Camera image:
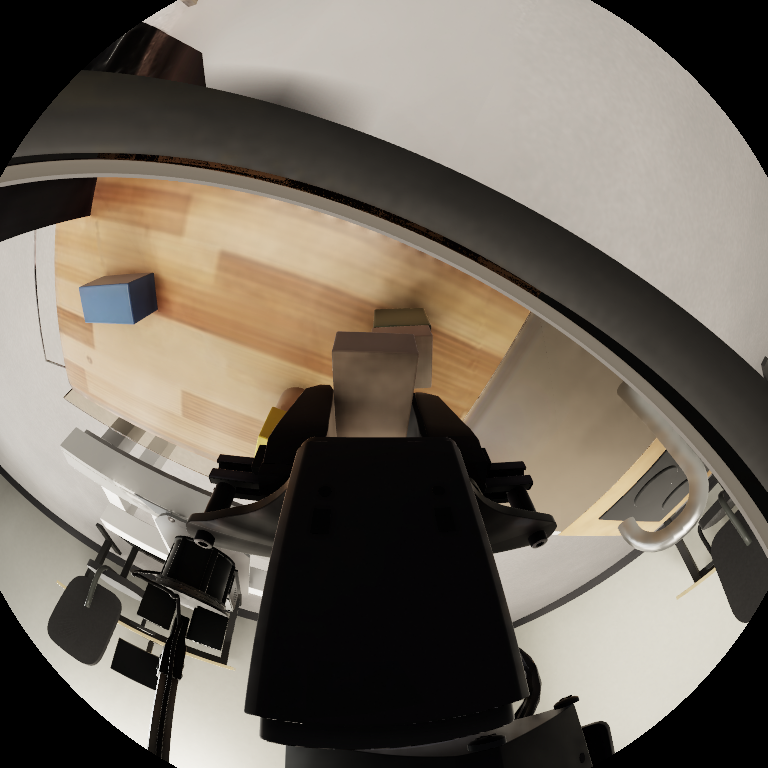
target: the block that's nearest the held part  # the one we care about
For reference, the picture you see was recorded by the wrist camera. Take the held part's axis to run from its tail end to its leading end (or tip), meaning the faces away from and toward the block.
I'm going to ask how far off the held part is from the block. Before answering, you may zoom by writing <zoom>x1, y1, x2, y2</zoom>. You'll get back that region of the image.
<zoom>290, 300, 490, 500</zoom>
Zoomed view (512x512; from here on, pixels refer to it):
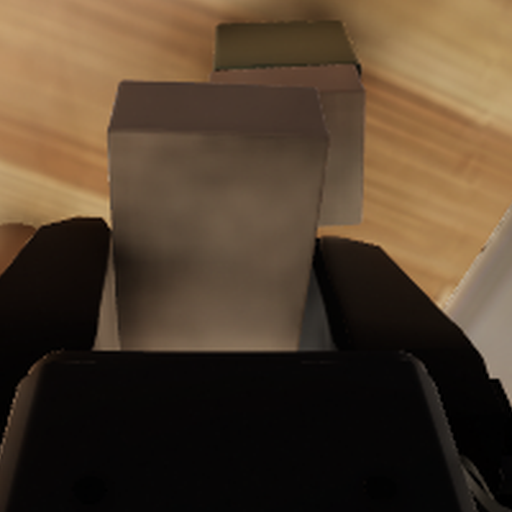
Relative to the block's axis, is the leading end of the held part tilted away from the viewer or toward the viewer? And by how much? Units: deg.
5° toward
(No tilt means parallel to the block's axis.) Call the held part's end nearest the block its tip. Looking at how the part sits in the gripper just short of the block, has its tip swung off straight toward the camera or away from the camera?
Its tip has swung 5° toward the camera.
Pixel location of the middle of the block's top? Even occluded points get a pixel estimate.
(289, 165)
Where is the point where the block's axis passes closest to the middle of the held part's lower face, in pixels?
(299, 238)
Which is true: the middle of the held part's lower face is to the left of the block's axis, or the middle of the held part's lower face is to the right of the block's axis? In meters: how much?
0.0145 m left
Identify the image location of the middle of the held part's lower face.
(211, 245)
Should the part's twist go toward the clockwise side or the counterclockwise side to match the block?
counterclockwise
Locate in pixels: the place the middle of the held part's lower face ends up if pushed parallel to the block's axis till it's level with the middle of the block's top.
(213, 171)
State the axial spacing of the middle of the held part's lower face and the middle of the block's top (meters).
0.0252
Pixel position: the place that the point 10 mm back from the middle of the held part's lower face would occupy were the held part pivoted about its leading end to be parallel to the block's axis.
(209, 282)
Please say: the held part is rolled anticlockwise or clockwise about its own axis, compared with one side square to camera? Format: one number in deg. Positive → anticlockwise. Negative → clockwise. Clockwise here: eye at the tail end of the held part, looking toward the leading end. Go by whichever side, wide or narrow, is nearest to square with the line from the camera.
-2
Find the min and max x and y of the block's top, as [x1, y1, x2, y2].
[206, 89, 368, 234]
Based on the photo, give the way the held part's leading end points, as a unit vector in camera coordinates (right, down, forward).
[-0.03, -0.59, 0.80]
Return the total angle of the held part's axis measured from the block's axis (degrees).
5
